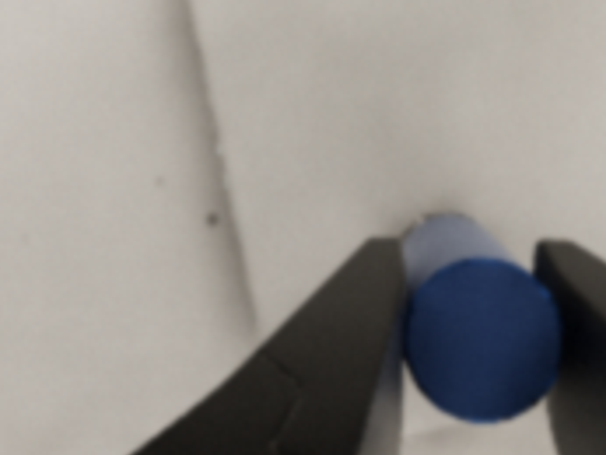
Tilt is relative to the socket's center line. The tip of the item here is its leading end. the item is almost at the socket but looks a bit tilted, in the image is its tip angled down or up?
its tip is angled up.
